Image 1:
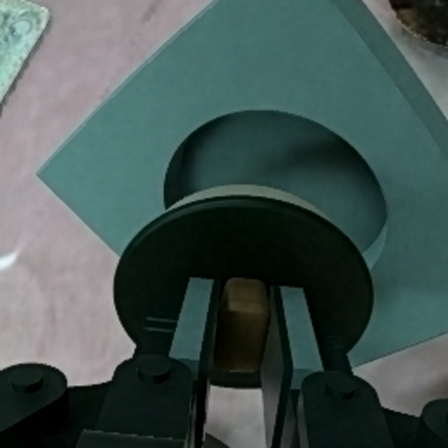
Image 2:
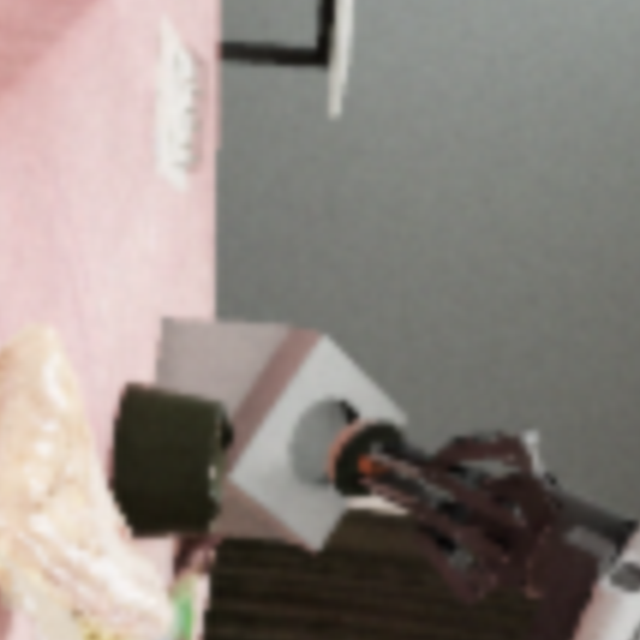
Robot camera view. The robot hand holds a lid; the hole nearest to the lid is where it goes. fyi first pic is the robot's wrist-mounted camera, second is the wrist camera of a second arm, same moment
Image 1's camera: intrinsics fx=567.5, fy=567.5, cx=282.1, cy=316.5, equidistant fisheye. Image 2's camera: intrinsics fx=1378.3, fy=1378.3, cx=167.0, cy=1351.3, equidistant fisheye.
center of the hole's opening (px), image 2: (326, 443)
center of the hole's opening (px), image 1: (271, 216)
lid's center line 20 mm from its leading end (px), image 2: (377, 464)
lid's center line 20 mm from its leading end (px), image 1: (241, 330)
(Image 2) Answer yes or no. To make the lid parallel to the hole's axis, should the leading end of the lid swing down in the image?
yes
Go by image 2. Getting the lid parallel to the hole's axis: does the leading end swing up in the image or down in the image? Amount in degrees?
down, 12°
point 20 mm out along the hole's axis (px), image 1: (253, 259)
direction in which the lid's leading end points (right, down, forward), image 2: [-0.61, -0.74, 0.28]
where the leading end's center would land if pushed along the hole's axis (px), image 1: (269, 213)
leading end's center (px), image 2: (355, 451)
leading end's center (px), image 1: (244, 271)
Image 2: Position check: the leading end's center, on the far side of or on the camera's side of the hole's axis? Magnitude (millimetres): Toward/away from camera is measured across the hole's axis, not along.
far side, 0.7 mm
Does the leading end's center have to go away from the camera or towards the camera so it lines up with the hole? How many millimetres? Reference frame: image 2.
towards, 0.7 mm
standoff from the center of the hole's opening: 26.5 mm
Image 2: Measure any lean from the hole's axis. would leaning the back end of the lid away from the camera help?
no
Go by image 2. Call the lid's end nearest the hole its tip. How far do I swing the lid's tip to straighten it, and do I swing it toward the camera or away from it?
5°, away from the camera
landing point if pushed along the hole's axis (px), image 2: (327, 442)
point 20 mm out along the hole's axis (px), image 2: (347, 450)
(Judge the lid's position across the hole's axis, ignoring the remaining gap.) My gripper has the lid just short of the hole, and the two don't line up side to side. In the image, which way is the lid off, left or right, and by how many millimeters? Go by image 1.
Left, 0.8 mm
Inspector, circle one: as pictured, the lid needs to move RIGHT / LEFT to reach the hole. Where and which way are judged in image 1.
Right
